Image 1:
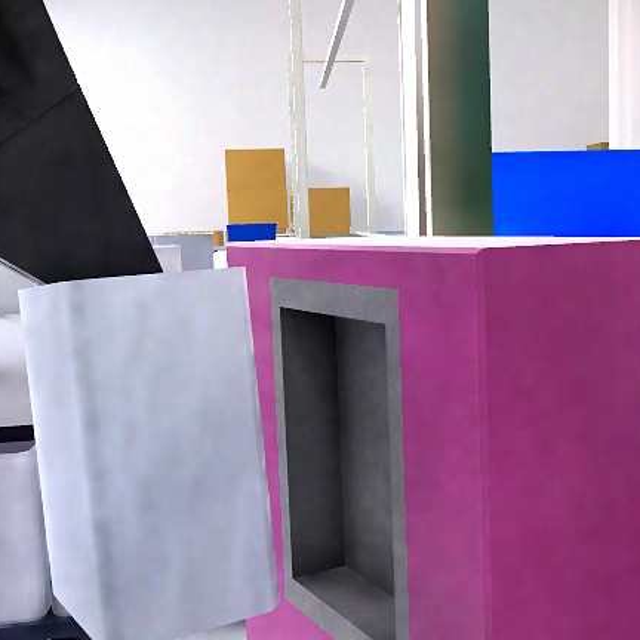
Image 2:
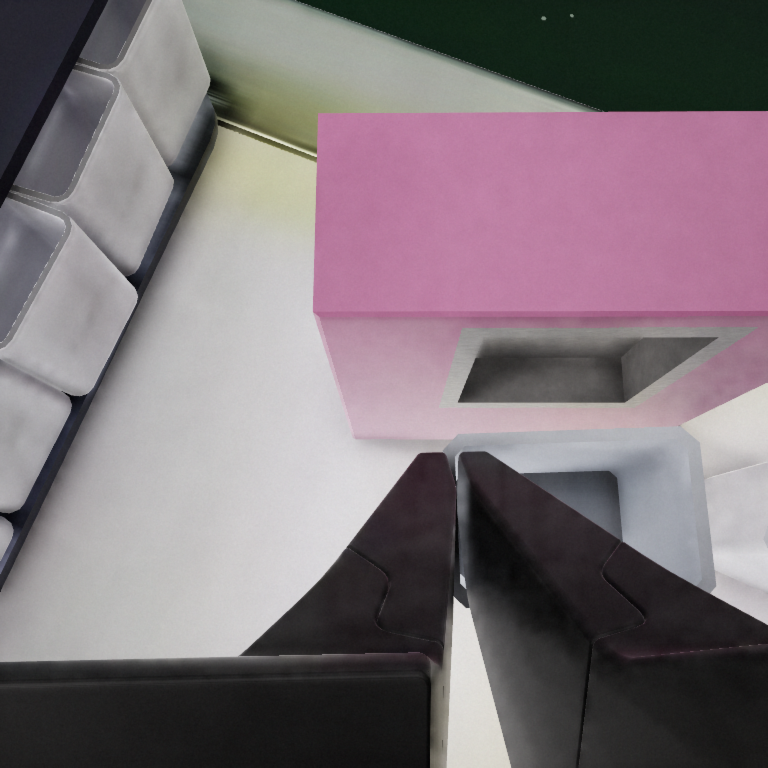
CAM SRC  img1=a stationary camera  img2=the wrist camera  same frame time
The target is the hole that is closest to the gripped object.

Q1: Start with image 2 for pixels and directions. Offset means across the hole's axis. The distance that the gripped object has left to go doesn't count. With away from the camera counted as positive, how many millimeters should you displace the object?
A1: 9 mm

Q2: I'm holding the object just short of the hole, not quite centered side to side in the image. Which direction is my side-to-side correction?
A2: Rightward.

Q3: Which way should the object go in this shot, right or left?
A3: It should go right.

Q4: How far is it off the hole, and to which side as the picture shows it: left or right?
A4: 4 mm to the left

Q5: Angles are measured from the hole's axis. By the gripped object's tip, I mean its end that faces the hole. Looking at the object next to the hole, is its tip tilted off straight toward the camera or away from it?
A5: Its tip is tilted off toward the camera.
